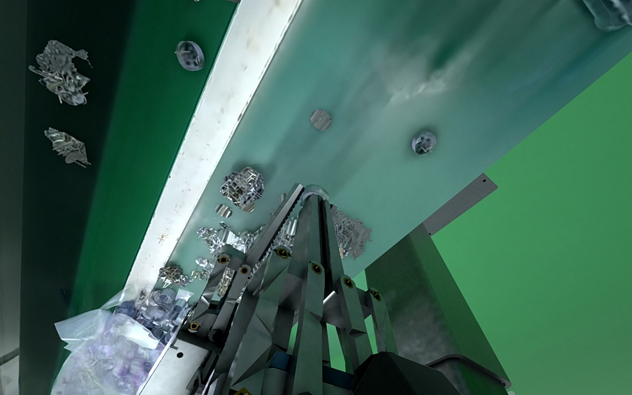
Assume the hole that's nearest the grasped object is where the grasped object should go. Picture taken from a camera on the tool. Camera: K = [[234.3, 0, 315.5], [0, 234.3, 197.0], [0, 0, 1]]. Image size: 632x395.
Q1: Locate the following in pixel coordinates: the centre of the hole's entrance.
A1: (314, 203)

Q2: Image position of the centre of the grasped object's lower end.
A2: (316, 204)

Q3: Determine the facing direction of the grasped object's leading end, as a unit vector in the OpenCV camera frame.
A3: [-0.02, -0.50, 0.87]

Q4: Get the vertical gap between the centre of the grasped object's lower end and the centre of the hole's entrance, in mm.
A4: 1.7 mm

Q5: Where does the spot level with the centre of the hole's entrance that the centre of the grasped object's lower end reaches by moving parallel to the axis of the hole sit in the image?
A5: (316, 203)

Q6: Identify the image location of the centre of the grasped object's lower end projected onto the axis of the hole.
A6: (314, 204)

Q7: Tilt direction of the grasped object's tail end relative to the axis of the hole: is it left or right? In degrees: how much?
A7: right, 4°
